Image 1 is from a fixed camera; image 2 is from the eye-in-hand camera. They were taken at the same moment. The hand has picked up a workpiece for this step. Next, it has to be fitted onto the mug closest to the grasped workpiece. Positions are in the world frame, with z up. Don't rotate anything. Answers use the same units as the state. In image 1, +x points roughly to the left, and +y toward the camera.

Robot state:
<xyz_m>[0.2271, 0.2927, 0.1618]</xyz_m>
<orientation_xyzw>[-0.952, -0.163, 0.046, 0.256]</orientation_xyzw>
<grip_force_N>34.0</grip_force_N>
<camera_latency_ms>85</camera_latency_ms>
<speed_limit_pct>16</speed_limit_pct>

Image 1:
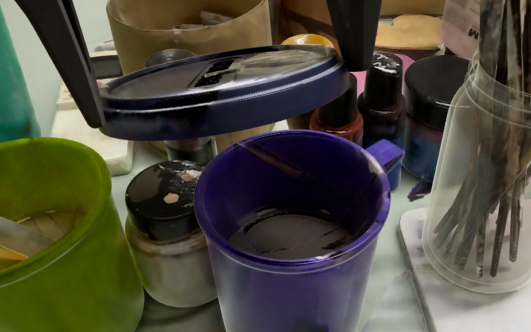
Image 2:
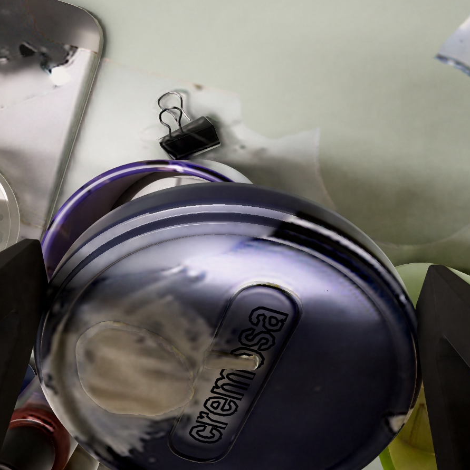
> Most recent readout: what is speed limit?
16%

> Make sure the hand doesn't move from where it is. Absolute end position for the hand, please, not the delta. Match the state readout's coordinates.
[0.2271, 0.2927, 0.1618]
